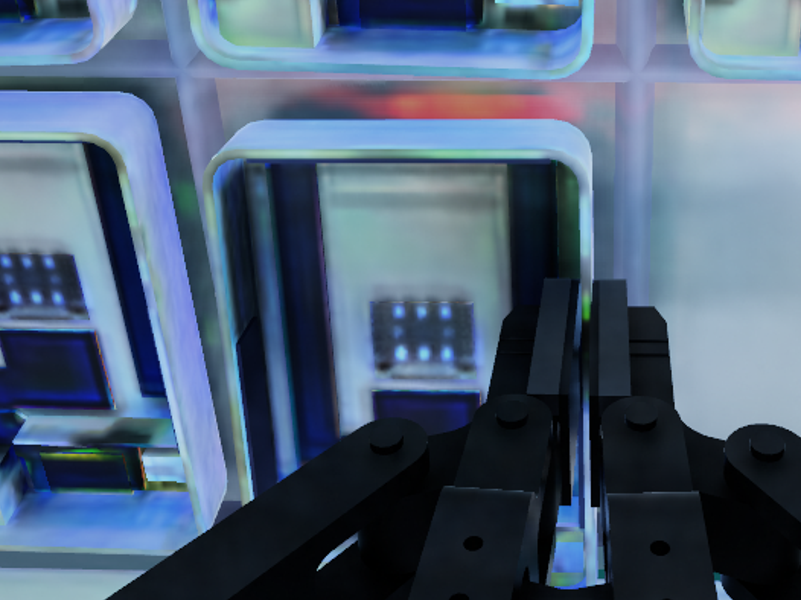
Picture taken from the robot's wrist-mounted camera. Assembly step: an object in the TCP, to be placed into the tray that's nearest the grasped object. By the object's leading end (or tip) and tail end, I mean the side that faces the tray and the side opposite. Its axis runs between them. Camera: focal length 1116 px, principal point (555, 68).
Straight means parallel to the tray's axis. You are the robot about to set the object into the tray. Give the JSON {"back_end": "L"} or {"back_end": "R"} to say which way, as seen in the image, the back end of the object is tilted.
{"back_end": "L"}
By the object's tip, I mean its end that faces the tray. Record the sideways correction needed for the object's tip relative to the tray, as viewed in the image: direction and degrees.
Left, 2°
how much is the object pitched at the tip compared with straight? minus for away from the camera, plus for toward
-9°
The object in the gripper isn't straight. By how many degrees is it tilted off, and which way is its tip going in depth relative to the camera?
9°, tip away from the camera
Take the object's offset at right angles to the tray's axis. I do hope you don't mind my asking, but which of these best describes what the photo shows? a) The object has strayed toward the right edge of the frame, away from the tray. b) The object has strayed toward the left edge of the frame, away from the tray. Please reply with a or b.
a
